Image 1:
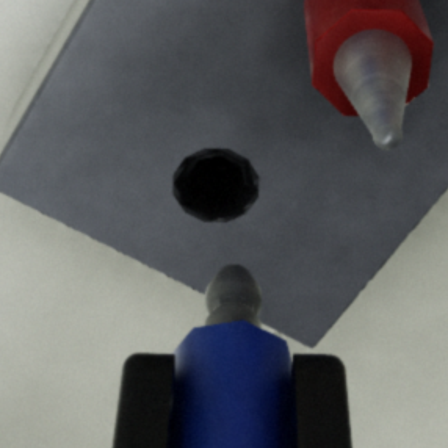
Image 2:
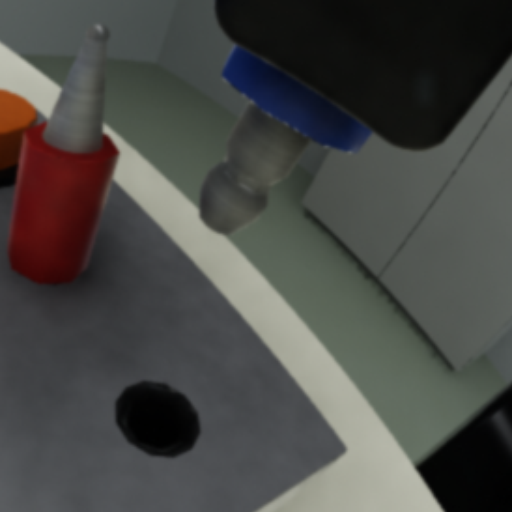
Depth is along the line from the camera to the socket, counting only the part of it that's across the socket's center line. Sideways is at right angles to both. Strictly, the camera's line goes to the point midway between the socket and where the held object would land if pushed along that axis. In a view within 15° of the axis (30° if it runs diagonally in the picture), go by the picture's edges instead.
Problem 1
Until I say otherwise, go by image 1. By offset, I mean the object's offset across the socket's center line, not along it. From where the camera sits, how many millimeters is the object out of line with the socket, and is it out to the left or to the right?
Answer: 3.4 mm, to the right

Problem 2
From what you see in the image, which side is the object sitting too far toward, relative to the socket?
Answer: The right

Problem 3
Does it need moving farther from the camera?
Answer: Yes.

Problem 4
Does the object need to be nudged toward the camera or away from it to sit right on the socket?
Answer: Away from it

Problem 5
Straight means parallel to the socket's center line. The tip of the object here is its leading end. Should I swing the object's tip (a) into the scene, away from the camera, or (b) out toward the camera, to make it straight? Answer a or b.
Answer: a

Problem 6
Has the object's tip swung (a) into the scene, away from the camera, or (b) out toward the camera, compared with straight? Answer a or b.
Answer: b
